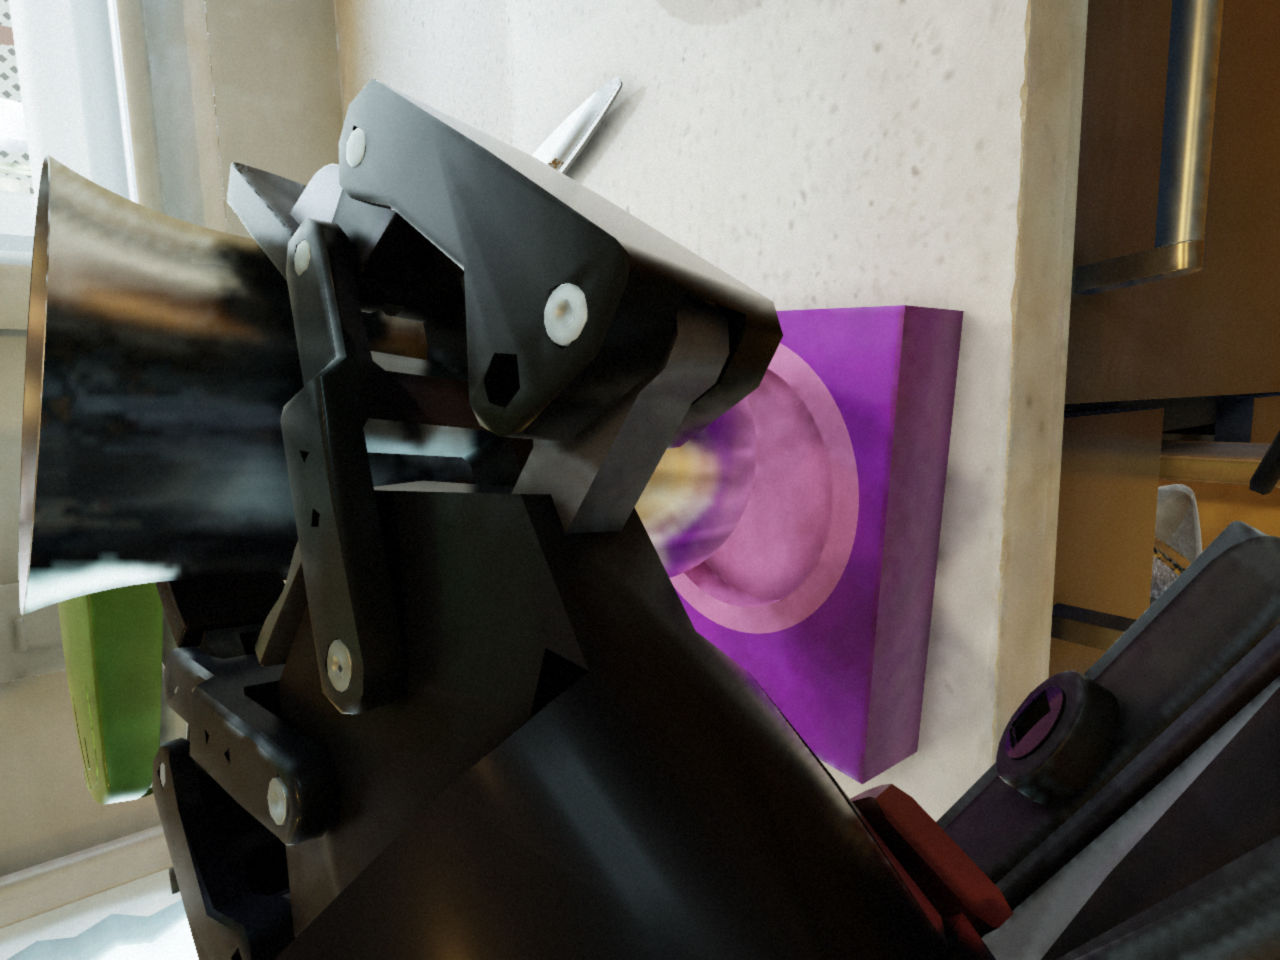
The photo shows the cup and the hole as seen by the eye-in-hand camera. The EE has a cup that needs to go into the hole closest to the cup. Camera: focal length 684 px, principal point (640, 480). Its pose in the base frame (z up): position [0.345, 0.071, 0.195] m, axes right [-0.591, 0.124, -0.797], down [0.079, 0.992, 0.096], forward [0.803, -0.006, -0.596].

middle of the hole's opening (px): (726, 484)
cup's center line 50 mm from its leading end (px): (541, 445)
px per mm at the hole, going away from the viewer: 2.0
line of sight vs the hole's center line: 46°
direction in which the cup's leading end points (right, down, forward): [0.72, 0.04, 0.69]
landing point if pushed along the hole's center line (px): (712, 453)
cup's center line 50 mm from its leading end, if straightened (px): (530, 470)

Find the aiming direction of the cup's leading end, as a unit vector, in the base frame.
[0.13, 0.13, -0.98]

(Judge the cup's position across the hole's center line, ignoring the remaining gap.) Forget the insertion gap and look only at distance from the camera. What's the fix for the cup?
Move it toward the camera.

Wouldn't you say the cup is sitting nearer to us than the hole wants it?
No

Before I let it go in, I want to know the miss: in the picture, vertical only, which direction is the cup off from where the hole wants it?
Up

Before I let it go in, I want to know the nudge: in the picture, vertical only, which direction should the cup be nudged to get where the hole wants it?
Down

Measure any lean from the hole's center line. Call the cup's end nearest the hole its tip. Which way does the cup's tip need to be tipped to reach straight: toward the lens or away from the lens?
Toward the lens, by 8°.

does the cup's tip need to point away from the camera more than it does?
no

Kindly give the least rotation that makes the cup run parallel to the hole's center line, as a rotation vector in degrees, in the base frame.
[-7, 8, 0]

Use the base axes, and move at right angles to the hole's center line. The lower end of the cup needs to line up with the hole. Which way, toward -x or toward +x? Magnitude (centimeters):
-x, 0.5 cm

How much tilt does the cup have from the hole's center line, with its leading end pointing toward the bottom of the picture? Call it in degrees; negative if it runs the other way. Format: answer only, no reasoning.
+7
